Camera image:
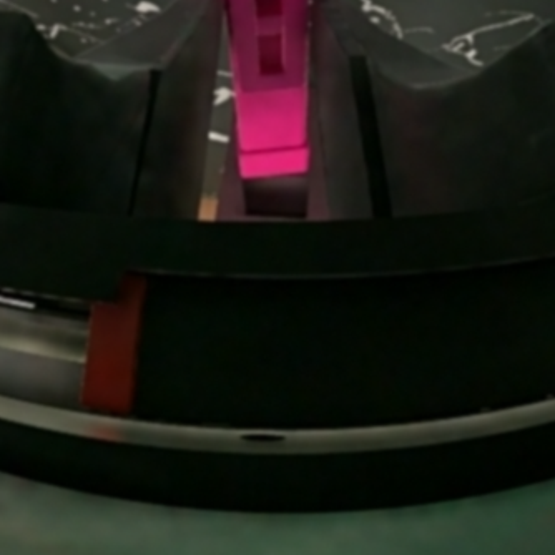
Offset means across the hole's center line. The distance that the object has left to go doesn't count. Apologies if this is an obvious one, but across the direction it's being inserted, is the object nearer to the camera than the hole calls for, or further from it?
further
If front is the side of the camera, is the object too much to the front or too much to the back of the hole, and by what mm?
Too much to the back, 6 mm.
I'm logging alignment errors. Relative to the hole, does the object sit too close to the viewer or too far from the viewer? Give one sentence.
It sits too far from the viewer.
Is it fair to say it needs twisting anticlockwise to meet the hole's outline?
No
